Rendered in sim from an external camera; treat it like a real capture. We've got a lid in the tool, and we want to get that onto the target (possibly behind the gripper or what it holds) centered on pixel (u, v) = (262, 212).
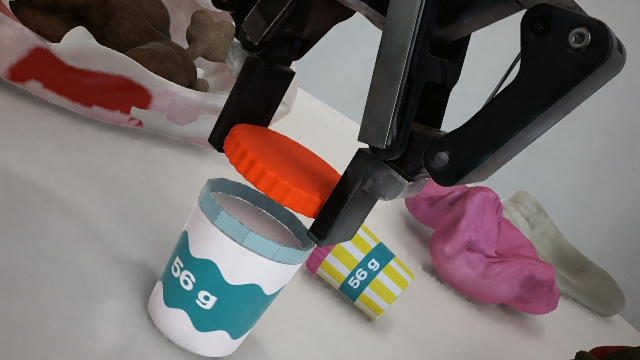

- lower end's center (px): (285, 179)
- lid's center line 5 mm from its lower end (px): (292, 168)
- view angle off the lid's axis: 72°
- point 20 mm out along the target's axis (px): (290, 167)
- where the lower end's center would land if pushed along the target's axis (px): (265, 210)

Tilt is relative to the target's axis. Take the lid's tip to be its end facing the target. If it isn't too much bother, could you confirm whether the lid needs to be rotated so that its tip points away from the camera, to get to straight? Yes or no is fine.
No

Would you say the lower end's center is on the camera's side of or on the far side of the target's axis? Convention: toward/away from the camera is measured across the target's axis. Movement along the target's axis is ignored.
far side

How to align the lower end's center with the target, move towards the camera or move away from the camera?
towards
